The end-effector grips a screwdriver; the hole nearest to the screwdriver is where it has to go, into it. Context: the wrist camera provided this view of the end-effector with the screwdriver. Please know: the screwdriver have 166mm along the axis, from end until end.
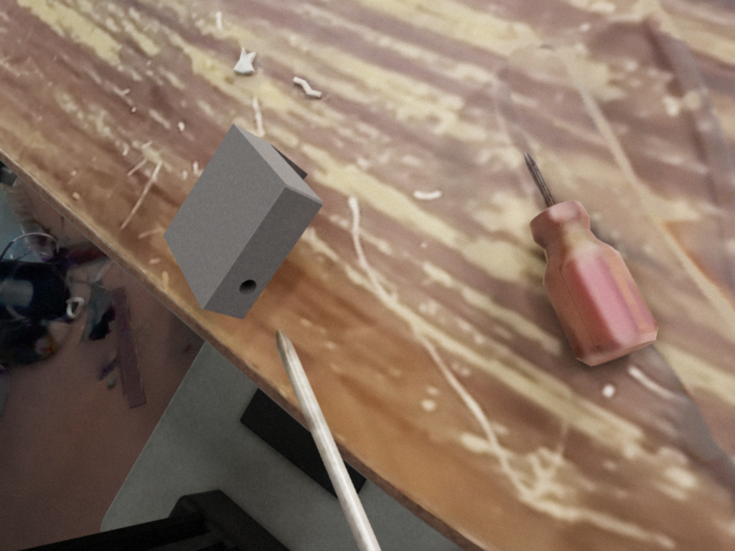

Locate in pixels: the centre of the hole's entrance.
[247, 287]
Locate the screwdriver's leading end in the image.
[277, 330]
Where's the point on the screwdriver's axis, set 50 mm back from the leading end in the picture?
[346, 495]
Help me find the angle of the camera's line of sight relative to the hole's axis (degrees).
44°
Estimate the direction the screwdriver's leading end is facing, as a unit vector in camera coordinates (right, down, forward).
[-0.42, -0.80, 0.43]
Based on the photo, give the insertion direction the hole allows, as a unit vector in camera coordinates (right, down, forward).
[-0.50, -0.57, 0.65]
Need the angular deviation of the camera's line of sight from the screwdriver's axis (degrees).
66°
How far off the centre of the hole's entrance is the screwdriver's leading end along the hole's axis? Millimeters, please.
20.2 mm
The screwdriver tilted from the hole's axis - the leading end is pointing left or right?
Right
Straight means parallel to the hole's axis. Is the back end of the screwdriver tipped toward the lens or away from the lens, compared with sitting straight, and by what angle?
Away from the lens, 17°
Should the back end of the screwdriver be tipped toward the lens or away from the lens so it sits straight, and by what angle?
Toward the lens, 17°
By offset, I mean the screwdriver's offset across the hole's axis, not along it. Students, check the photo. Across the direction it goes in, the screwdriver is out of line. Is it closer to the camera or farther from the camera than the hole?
Farther
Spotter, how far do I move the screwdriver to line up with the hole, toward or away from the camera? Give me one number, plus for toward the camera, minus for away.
+1.9 mm
